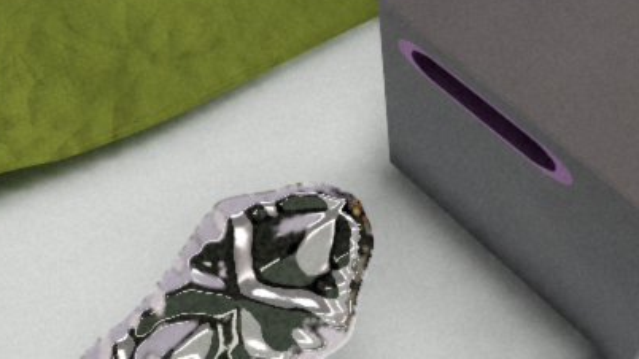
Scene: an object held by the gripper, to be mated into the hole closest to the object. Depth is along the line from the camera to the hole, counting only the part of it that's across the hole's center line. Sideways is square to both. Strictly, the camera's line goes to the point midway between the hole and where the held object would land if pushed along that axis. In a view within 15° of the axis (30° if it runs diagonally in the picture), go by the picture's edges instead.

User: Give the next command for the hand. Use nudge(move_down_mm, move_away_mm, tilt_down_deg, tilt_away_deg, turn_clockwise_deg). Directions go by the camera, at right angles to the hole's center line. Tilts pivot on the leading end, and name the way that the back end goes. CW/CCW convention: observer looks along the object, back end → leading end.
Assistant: nudge(2.2, -0.4, -1, -1, 0)
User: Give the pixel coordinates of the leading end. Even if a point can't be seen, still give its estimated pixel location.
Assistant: (355, 198)
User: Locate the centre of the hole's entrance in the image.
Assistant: (480, 108)
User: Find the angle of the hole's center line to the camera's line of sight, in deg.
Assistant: 67
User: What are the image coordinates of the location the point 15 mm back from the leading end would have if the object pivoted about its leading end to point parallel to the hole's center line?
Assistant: (271, 273)
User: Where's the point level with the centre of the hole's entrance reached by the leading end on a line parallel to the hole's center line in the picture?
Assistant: (468, 97)
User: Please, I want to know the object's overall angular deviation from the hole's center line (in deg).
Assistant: 2
